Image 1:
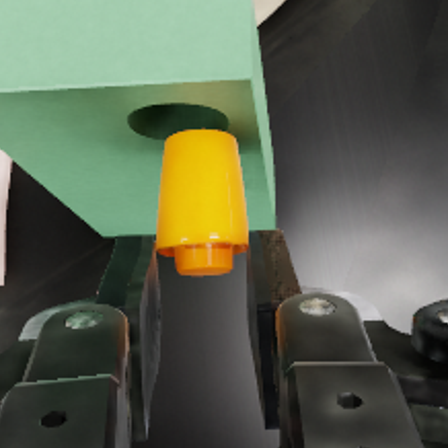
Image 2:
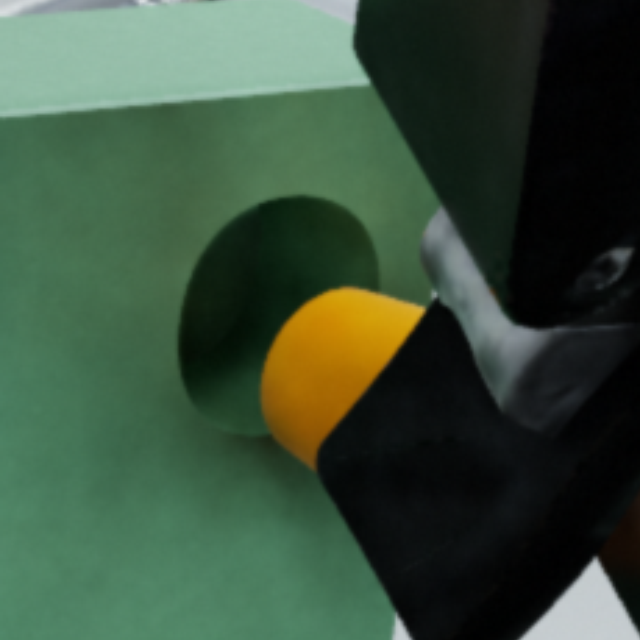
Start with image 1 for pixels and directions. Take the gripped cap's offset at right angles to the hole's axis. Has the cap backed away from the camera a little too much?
Yes
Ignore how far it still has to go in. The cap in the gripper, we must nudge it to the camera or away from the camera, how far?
To the camera, 3.9 mm.
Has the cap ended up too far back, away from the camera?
Yes
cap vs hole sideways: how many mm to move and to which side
4.6 mm, left
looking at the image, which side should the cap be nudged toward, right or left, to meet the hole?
left
